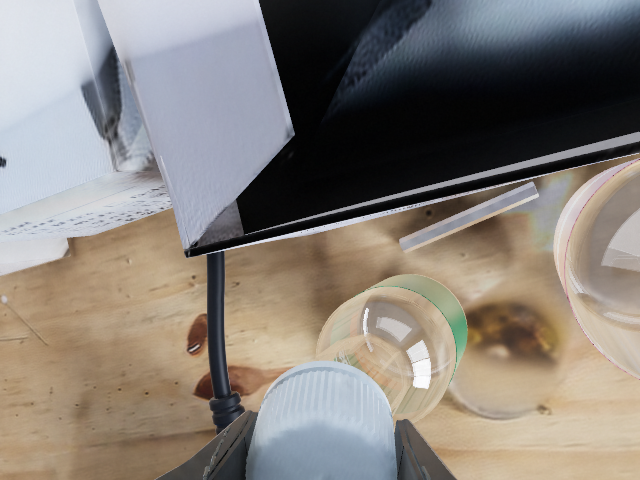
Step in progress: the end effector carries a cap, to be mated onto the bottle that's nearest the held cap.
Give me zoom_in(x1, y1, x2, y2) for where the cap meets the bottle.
zoom_in(250, 290, 440, 480)
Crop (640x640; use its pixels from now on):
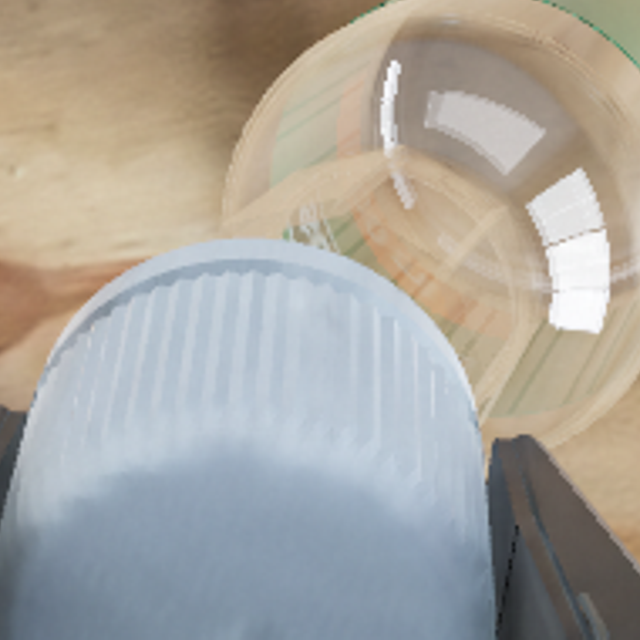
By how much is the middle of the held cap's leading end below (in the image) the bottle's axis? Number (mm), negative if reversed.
0.4
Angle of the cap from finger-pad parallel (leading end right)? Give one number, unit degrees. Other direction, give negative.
-1
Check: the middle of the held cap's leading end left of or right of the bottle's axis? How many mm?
Left, 0.1 mm
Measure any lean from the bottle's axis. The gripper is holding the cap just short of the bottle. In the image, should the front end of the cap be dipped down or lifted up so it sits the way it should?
down
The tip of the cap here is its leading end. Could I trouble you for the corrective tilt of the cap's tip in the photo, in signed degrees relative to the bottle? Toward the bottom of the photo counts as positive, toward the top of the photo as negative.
+11°
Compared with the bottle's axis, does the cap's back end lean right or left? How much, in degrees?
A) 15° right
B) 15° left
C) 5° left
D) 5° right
A
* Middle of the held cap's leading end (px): [254, 442]
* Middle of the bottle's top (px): [321, 363]
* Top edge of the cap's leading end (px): [252, 237]
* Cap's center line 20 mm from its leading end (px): [238, 618]
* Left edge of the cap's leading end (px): [32, 447]
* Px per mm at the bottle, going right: 12.3
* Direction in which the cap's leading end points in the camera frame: [0.06, -0.26, 0.96]
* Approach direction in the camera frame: [0.32, -0.07, 0.94]
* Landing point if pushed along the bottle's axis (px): [320, 369]
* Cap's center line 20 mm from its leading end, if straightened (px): [153, 554]
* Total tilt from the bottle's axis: 19°
